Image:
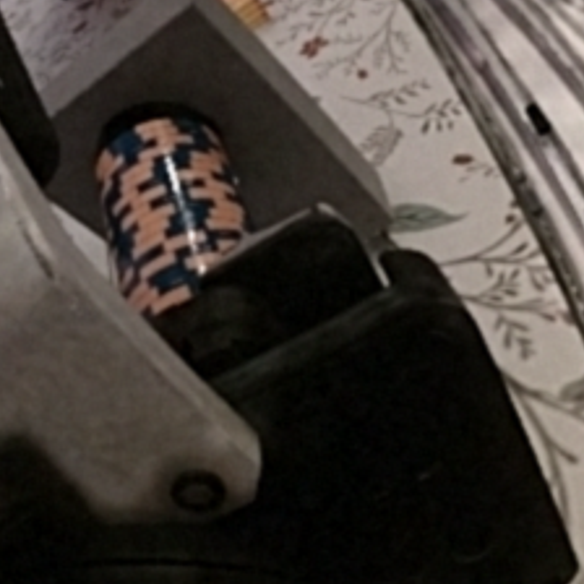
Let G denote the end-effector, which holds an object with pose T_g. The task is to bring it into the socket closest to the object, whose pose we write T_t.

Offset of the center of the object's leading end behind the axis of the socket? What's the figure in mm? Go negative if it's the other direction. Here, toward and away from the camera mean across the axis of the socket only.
-0.2
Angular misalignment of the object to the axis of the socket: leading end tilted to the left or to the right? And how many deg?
14° left
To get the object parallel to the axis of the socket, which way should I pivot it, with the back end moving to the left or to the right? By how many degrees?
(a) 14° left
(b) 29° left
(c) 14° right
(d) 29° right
a
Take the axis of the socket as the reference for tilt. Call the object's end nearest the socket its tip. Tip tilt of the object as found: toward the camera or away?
As found, the tip is tilted 6° toward the camera.
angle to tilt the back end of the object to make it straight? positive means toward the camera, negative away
+6°
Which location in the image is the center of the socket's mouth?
(160, 156)
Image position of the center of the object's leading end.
(160, 168)
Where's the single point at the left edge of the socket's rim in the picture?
(95, 154)
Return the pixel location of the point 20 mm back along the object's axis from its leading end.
(175, 217)
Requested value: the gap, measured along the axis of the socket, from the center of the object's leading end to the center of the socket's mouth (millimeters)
6.0
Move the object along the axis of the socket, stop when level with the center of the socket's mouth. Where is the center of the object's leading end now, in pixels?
(160, 155)
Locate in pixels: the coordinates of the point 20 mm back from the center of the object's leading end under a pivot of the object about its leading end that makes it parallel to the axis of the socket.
(158, 213)
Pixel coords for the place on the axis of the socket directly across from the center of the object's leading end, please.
(160, 168)
